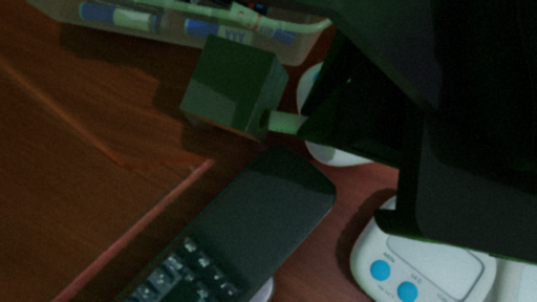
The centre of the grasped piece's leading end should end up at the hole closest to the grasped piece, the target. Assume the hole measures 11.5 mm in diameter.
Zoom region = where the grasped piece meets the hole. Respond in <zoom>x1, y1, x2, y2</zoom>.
<zoom>220, 70, 330, 180</zoom>
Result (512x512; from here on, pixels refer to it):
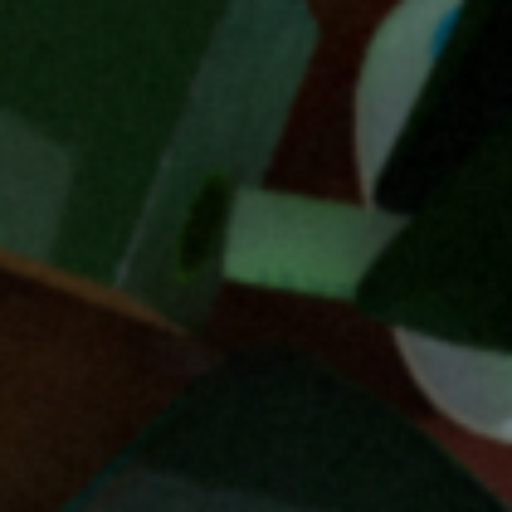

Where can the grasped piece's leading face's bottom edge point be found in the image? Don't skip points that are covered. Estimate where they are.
[220, 277]

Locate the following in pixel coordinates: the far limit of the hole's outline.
[217, 231]

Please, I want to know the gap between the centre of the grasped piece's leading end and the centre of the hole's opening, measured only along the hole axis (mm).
2 mm

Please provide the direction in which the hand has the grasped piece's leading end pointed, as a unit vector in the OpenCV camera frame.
[-0.98, -0.17, 0.06]

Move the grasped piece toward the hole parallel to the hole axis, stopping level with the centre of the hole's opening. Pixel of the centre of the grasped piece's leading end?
[212, 226]

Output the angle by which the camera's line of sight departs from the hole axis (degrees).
72°

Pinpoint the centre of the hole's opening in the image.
[202, 226]

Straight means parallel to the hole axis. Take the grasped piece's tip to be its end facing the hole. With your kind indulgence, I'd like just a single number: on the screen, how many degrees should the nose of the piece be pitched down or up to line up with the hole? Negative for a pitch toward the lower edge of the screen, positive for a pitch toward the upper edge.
+10°

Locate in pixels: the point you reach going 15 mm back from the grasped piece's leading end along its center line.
[361, 253]

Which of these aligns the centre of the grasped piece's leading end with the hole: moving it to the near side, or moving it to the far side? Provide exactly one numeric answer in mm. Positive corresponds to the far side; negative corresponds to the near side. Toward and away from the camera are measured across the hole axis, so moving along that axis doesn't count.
-3

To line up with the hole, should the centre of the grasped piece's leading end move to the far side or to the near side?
Near side

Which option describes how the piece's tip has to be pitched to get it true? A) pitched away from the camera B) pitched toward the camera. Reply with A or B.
A

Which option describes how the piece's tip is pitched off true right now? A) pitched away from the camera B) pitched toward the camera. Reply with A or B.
B
